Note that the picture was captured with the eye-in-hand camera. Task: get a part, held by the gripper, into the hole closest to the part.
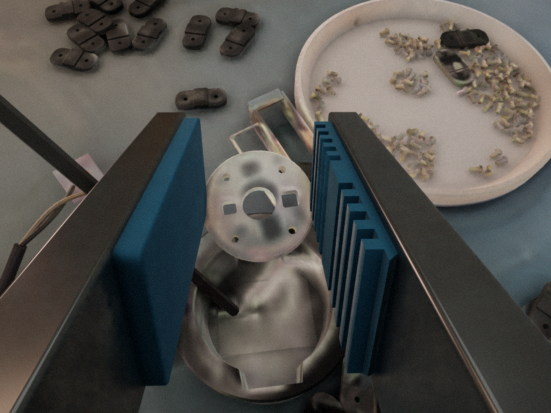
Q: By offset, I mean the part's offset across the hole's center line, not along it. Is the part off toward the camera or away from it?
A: away
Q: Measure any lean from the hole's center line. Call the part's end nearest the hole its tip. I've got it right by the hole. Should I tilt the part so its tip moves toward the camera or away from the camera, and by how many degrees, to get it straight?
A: Tip toward the camera, 14°
